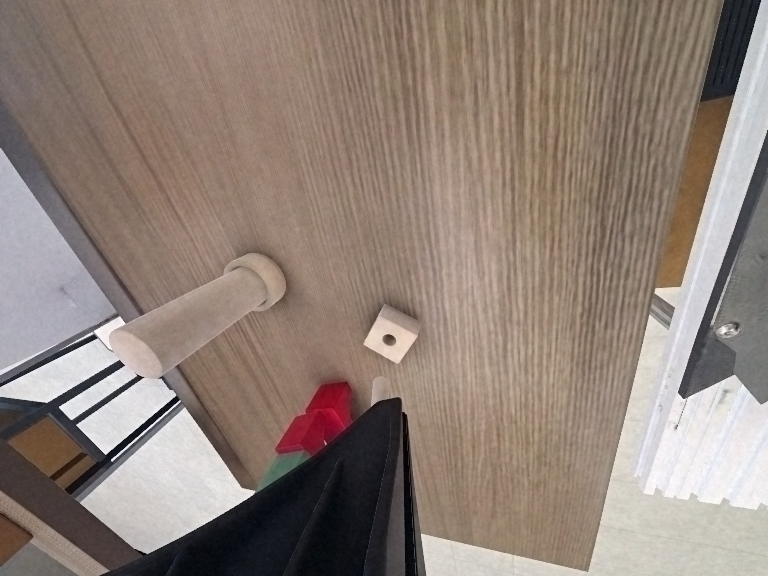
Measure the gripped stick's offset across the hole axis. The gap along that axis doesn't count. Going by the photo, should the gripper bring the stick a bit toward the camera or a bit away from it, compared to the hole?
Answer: A bit toward the camera, 3 mm.
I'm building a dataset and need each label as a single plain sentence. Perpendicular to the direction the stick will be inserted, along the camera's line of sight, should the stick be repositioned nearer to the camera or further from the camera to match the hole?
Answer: It should be repositioned nearer to the camera.
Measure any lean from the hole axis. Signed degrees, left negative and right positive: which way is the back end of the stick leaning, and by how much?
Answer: +11.5°
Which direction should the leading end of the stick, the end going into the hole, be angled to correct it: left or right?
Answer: right
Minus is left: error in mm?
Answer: 4 mm
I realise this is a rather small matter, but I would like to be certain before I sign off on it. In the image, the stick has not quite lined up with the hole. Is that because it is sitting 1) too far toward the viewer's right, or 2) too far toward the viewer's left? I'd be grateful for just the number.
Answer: 1
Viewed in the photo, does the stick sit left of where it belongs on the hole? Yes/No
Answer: No
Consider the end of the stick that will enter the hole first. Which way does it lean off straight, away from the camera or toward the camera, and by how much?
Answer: Away from the camera, 9.3°
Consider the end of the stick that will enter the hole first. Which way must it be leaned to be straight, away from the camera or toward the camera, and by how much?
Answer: Toward the camera, 9.3°
